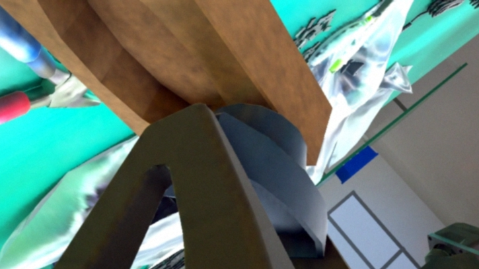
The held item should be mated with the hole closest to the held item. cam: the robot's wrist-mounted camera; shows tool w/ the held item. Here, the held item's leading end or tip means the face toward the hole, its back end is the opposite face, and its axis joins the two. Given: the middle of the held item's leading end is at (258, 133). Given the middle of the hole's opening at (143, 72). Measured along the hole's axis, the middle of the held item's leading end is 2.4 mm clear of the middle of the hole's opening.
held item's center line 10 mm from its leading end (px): (250, 167)
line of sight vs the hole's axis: 56°
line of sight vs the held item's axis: 58°
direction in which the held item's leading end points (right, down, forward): [0.21, -0.83, 0.51]
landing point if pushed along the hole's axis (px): (261, 126)
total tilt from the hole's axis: 7°
